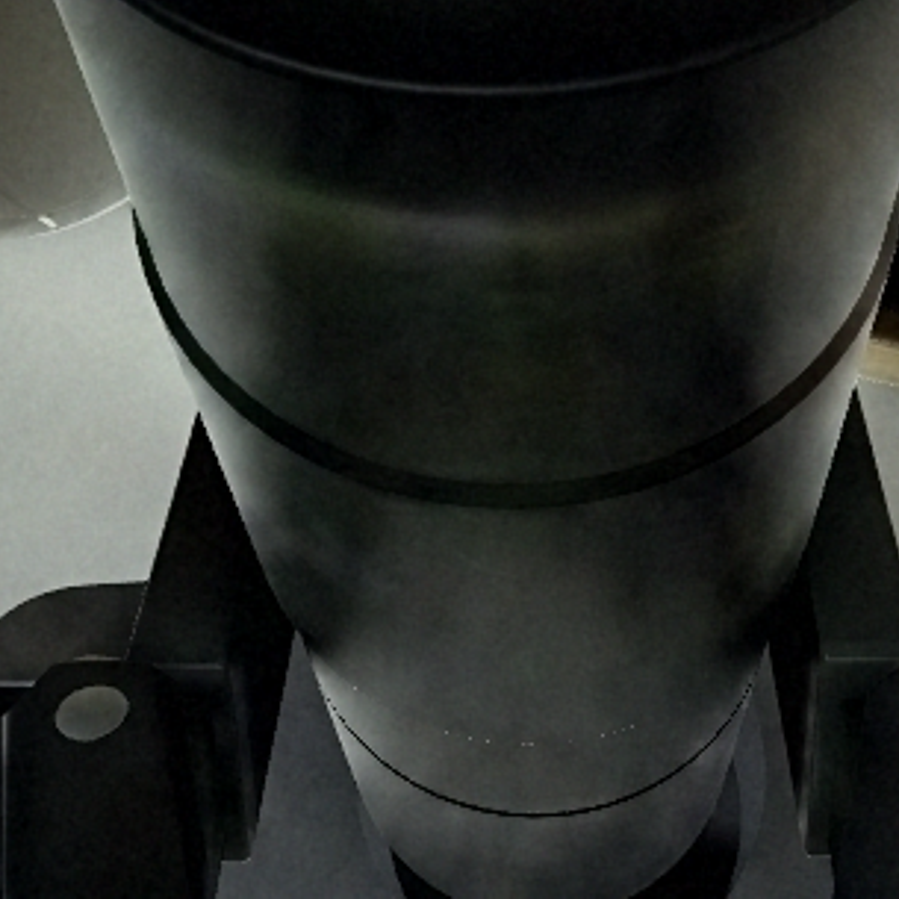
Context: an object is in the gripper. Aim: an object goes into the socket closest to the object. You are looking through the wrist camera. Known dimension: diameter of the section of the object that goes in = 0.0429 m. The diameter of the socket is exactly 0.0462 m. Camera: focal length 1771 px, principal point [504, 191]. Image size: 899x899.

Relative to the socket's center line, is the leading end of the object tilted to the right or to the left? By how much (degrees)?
Left, 1°

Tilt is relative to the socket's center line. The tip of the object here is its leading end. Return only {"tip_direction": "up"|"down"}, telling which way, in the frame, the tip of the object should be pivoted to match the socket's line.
{"tip_direction": "up"}

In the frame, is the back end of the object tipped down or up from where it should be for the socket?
up

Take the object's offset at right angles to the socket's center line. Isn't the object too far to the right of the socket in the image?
No

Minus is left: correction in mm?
2.1 mm

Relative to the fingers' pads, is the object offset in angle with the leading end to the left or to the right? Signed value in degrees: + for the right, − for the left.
0

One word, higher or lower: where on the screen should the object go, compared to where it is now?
lower

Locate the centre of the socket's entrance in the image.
[558, 761]

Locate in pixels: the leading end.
[539, 718]

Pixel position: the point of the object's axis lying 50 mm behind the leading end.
[534, 556]

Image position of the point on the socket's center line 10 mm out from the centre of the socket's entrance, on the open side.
[557, 745]

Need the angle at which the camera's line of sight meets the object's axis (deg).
16°

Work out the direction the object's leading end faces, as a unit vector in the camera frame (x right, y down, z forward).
[0.03, 0.54, 0.84]

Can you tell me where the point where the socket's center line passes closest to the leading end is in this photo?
[558, 756]

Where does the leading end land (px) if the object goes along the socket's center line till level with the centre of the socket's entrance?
[540, 723]
